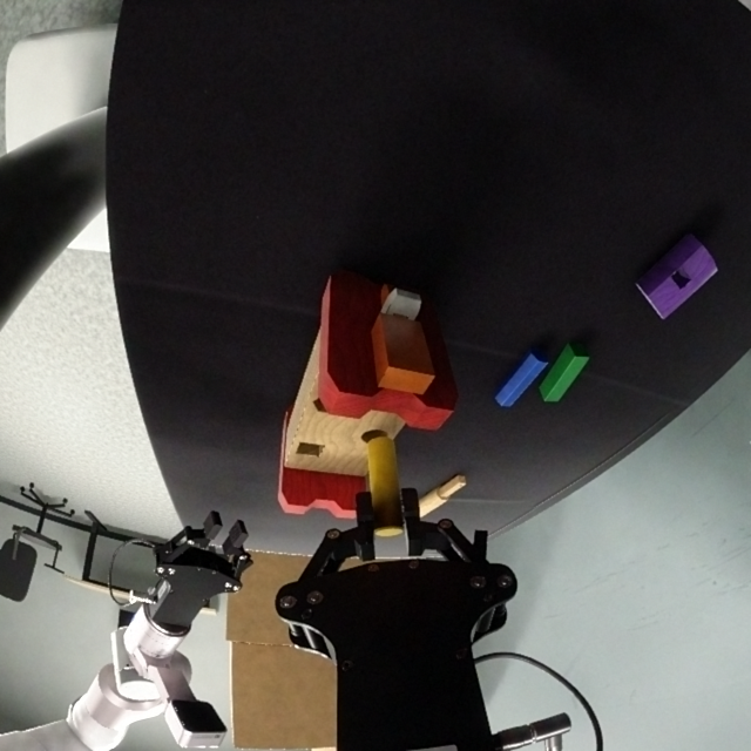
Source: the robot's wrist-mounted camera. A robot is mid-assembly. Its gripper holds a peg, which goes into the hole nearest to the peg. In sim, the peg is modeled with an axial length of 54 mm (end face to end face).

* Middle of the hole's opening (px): (374, 437)
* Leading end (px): (380, 442)
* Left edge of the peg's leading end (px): (367, 443)
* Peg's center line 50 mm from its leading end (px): (388, 525)
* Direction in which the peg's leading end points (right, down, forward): [-0.07, -0.76, 0.64]
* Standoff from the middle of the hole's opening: 6.0 mm
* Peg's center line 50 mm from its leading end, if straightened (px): (387, 525)
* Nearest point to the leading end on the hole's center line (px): (375, 445)
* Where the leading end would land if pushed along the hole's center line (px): (379, 433)
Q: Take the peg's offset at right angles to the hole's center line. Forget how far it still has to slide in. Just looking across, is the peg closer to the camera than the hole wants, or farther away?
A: closer
